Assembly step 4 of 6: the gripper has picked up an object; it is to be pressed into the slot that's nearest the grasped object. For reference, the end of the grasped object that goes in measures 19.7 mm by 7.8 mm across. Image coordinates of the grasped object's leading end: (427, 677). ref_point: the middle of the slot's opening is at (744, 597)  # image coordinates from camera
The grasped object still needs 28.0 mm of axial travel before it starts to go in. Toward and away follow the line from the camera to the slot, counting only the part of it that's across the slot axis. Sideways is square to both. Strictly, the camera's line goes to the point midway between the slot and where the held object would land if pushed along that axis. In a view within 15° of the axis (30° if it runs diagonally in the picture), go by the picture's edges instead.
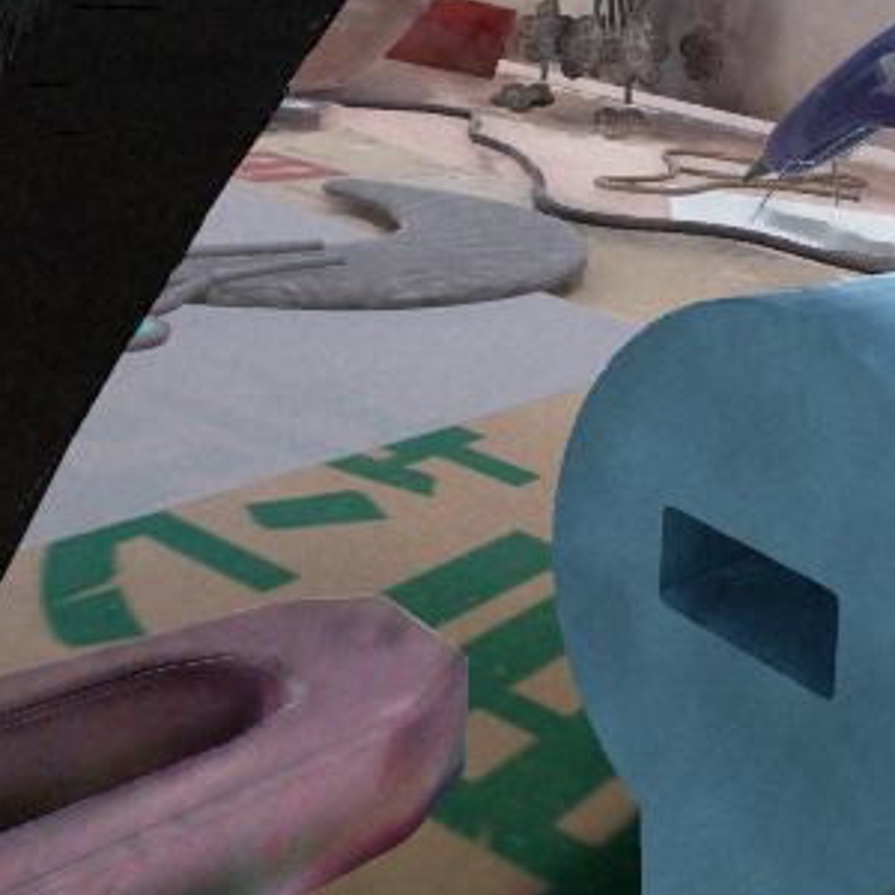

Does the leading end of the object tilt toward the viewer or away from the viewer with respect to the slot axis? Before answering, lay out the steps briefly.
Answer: If it were straight, the object would be seen about 58° from end-on
It's seen about 60° from end-on
Its rear end leans 60 - 58 = 2° away from the viewer, so its leading end points toward the viewer
Answer: Toward
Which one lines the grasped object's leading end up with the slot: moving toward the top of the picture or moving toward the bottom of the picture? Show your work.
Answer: Leading end at (427, 677), slot at (744, 597)
Gap along the axis ≈ 28.0 mm
Pushed straight in, it lands at (723, 563)
Its miss has a component of 40.0 px toward the top of the picture
Scale that way ≈ 12.71 px/mm
Offset = 40.0 / 12.71 = 3.1 mm
Answer: Down
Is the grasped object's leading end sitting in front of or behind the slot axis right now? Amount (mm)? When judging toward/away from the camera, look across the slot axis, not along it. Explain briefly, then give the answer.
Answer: Leading end at (427, 677), slot at (744, 597)
Gap along the axis ≈ 28.0 mm
Pushed straight in, it lands at (723, 563)
Its miss has a component of 9.3 px away from the viewer
Scale that way ≈ 8.72 px/mm
Offset = 9.3 / 8.72 = 1.1 mm
Answer: Behind, 1.1 mm
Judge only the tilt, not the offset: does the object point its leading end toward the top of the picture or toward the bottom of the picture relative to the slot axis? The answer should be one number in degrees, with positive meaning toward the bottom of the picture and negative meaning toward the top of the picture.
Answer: 0
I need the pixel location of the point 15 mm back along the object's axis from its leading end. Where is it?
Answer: (189, 769)
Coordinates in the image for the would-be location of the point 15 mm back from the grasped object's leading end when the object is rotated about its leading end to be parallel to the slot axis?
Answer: (194, 767)
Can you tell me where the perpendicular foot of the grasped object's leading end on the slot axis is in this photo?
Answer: (449, 723)
